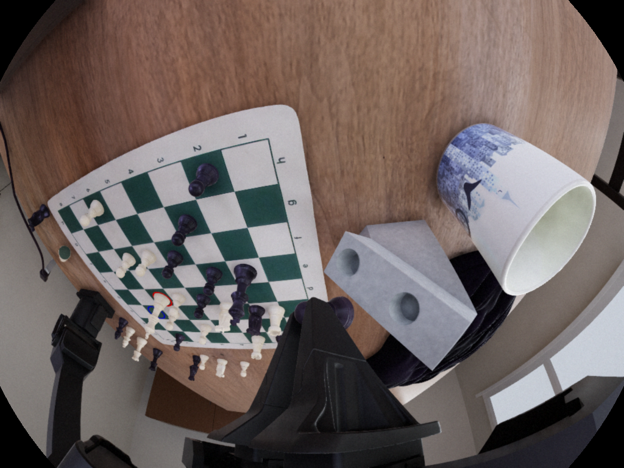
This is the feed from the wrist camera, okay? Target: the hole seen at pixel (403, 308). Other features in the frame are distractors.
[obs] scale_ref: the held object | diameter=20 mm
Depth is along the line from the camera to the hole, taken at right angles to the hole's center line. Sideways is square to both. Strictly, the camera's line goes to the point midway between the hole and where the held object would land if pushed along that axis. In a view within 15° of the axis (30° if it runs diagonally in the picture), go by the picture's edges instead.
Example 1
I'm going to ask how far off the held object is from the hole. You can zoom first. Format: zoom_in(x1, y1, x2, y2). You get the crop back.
zoom_in(220, 200, 440, 420)
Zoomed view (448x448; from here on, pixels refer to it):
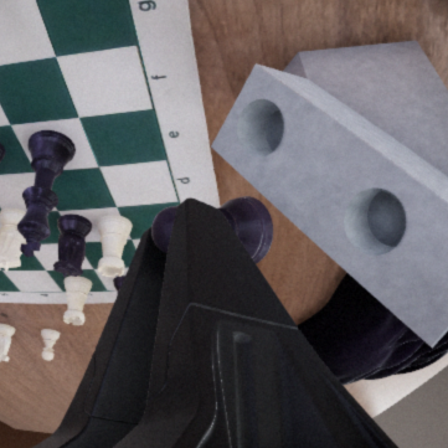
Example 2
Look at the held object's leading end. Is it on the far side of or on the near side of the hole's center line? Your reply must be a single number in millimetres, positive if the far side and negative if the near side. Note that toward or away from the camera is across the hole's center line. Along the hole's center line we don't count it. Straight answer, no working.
25
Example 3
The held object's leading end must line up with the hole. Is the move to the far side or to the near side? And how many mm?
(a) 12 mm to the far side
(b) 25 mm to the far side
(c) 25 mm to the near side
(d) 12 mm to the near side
c
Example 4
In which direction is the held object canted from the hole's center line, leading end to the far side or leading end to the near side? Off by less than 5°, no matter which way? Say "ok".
ok
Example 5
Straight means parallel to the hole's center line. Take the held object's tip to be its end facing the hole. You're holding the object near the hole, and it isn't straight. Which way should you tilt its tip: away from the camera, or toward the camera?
away
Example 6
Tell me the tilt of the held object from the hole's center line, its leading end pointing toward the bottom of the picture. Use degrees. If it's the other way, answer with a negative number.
5
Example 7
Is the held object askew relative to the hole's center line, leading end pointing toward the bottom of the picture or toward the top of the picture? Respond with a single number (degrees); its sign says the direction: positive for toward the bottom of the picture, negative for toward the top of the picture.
5
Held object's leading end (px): (245, 231)
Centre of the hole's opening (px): (374, 221)
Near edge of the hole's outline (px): (405, 214)
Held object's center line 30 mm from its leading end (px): (162, 230)
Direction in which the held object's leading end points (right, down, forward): [0.74, 0.24, 0.63]
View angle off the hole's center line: 23°
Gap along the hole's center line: 33 mm
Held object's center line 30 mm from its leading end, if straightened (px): (167, 240)
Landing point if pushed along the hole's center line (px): (305, 222)
